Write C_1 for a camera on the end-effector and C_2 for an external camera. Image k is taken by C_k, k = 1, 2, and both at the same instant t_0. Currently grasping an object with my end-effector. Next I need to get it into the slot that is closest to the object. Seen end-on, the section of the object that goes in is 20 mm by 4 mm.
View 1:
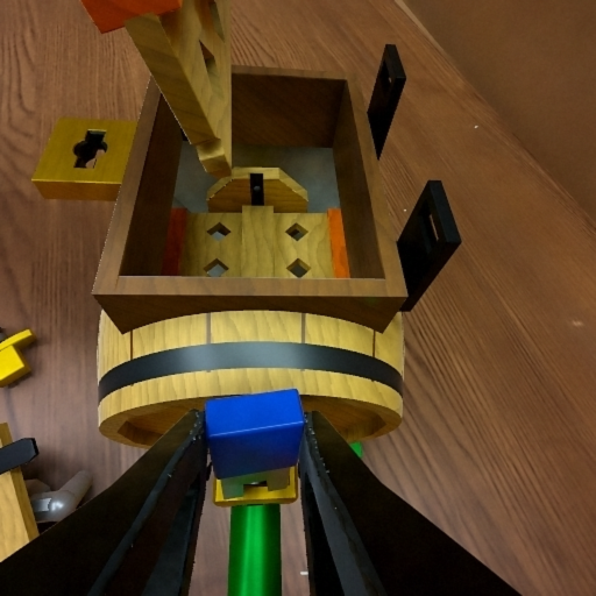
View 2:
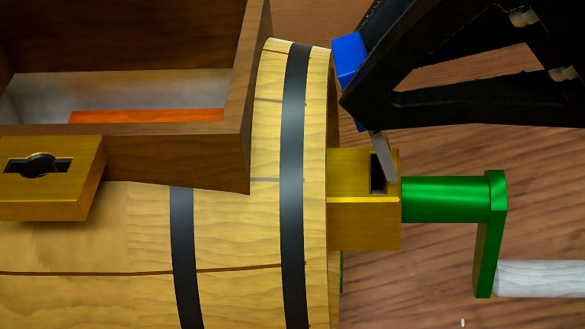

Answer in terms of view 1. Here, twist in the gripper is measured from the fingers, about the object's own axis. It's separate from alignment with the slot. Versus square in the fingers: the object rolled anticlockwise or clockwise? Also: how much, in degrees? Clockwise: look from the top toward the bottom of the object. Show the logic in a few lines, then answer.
Across its bottom, its midline runs from (225, 496) to (284, 485)
Square in the fingers, that would run from (225, 491) to (284, 490)
So it's rolled about 10° anticlockwise
So: anticlockwise, 10°
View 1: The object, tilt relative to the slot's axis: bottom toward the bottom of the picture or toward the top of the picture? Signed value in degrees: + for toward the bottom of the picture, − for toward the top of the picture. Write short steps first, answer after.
Bottom at (255, 490)
50 mm back along its center line: (255, 412)
If it were straight, that would be at (253, 476)
The difference has a component of 65.4 px toward the top of the picture
At about 4.88 px/mm, that's 65.4 / 4.88 = 13.4 mm
Its top leans asin(13.4 / 50) = 16° that way, so its bottom points toward the bottom of the picture
So: 16
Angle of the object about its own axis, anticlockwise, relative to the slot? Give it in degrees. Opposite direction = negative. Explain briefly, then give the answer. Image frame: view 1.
Across its bottom, its midline runs from (225, 496) to (284, 485)
Matched to the slot, that would run from (225, 492) to (284, 489)
So it's rolled about 7° anticlockwise
So: 7
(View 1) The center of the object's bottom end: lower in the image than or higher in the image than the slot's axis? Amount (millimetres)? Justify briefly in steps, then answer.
Bottom at (255, 490), slot at (256, 476)
Gap along the axis ≈ 2.4 mm
Pushed straight in, it lands at (255, 491)
Its miss has a component of 15.1 px toward the bottom of the picture
Scale that way ≈ 3.38 px/mm
Offset = 15.1 / 3.38 = 4.5 mm
So: lower, 4.5 mm
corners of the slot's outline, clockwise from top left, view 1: (224, 468), (287, 465), (288, 483), (223, 486)
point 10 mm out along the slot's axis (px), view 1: (255, 473)
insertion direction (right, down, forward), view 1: [-0.09, 0.50, 0.86]
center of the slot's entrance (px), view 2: (377, 171)
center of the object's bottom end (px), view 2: (390, 166)
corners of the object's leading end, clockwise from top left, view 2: (382, 151), (390, 148), (398, 183), (390, 186)
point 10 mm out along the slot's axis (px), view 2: (377, 150)
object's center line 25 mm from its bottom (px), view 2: (370, 114)
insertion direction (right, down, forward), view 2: [0.08, 0.73, 0.68]
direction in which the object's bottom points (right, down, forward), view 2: [0.34, 0.70, 0.62]
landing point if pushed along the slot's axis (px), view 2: (390, 171)
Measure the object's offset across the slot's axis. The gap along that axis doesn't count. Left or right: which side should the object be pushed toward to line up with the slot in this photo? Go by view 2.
left
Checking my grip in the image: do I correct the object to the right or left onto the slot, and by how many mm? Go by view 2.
Left, 4.5 mm
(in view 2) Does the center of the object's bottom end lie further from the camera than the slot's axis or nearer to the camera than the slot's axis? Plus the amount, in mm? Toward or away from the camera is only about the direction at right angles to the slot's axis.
nearer, 0.1 mm
